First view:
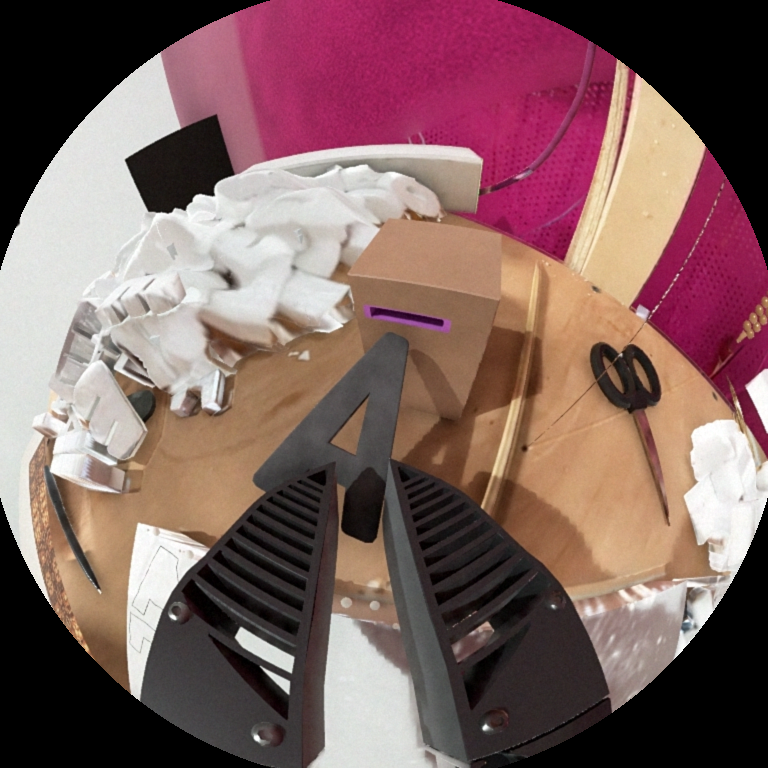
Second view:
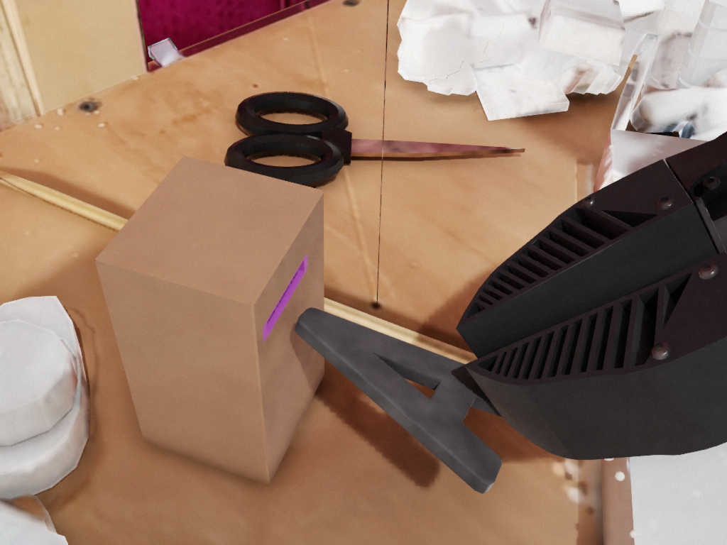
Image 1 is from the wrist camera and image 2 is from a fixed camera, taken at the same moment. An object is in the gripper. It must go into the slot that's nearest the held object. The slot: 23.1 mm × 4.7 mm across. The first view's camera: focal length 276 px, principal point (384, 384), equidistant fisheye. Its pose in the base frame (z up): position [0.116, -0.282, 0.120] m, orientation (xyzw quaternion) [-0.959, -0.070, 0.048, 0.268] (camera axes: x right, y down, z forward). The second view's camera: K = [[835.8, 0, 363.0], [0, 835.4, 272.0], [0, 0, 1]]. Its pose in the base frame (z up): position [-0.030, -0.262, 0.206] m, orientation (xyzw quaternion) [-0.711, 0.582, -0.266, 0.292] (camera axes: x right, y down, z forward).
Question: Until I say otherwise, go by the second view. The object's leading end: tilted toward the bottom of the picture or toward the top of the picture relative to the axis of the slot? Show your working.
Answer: Leading end at (300, 317)
50 mm back along its center line: (479, 422)
If it were straight, that would be at (499, 374)
The difference has a component of 51.4 px toward the bottom of the picture
At about 4.28 px/mm, that's 51.4 / 4.28 = 12.0 mm
Its back end leans asin(12.0 / 50) = 14° that way, so its leading end points toward the top of the picture
Final answer: Up
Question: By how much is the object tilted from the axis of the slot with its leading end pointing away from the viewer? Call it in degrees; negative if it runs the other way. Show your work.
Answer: If it were straight, the object would be seen about 74° from end-on
It's seen about 78° from end-on
Its back end leans 78 - 74 = 4° away from the viewer, so its leading end points toward the viewer
Final answer: -4
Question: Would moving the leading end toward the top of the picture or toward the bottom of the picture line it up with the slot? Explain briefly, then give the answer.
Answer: Leading end at (300, 317), slot at (286, 296)
Gap along the axis ≈ 4.3 mm
Pushed straight in, it lands at (284, 312)
Its miss has a component of 16.0 px toward the bottom of the picture
Scale that way ≈ 4.07 px/mm
Offset = 16.0 / 4.07 = 3.9 mm
Final answer: Up
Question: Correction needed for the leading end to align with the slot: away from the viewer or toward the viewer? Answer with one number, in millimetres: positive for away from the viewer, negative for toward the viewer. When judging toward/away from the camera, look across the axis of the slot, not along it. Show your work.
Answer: The second view: leading end at (300, 317), slot at (286, 296)
The first view: leading end at (398, 337), slot at (405, 318)
Let g be the gap along the axis, d the offset away from the second view's camera, and s the offset downward in the second view
s ≈ 3.9 mm
In the second view it looks 4.9 mm out along the axis: 0.96 g + 0.3 d = 4.9
In the first view it looks 0.0 mm across the axis (right is positive): 0.83 d - 0.56 s = 0.0
Solving: g = 4.3 mm, d = 2.6 mm
Final answer: -2.6
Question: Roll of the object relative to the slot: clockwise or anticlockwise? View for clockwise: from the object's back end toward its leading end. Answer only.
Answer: Clockwise
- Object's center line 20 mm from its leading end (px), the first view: (369, 394)
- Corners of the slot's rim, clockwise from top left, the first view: (369, 306), (444, 319), (442, 330), (371, 317)
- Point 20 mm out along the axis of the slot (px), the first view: (385, 370)
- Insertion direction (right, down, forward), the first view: [0.31, -0.82, 0.48]
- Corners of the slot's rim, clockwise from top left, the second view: (304, 259), (304, 272), (267, 336), (266, 323)
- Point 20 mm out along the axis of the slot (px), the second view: (363, 318)
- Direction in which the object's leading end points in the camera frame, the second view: [-0.86, -0.49, 0.17]
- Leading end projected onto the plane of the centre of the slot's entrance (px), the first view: (402, 327)
